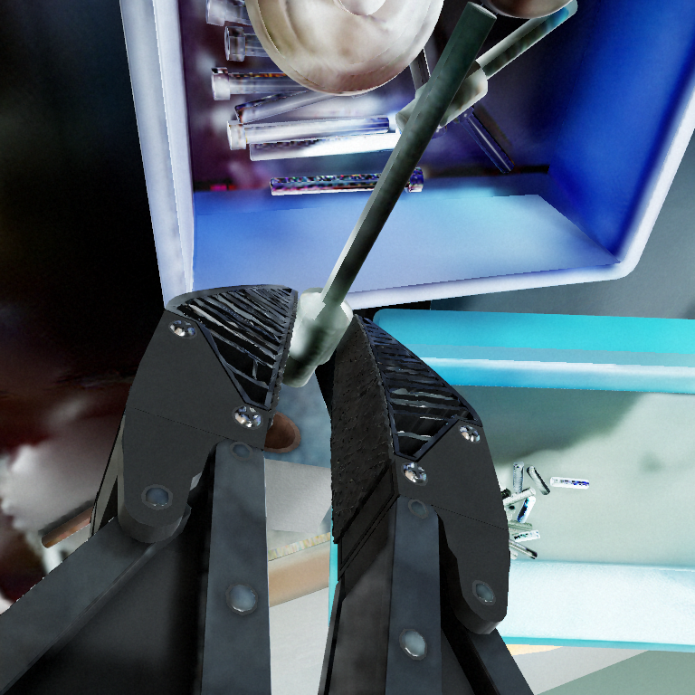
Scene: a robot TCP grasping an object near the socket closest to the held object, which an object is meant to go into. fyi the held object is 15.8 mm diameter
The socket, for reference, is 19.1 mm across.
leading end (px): [291, 373]
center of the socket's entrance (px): [267, 428]
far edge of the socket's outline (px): [274, 412]
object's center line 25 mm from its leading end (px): [320, 319]
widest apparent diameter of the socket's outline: 59 px
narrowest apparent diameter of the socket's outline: 35 px
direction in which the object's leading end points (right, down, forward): [-0.39, 0.65, 0.65]
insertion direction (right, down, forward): [-0.40, 0.81, 0.42]
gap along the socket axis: 2.05 cm
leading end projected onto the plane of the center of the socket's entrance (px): [269, 422]
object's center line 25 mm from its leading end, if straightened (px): [322, 306]
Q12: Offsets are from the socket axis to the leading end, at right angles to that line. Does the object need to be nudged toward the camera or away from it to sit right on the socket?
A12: Toward it
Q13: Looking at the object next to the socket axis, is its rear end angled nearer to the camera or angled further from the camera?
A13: nearer
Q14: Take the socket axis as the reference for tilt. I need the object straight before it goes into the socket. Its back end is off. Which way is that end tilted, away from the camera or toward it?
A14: Toward the camera.
